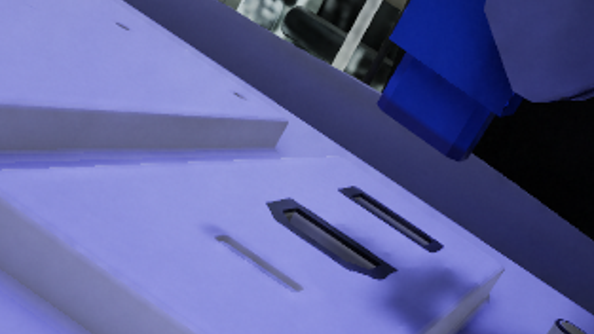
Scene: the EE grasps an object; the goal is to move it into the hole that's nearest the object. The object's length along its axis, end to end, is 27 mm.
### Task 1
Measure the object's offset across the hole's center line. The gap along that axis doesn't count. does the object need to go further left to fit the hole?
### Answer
yes
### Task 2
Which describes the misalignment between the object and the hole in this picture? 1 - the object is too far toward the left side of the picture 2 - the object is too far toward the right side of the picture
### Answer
2
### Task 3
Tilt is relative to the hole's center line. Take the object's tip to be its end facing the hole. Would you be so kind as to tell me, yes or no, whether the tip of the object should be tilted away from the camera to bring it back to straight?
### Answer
No
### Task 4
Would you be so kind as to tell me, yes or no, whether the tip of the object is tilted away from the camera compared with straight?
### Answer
Yes
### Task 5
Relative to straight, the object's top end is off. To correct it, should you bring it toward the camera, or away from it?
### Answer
away
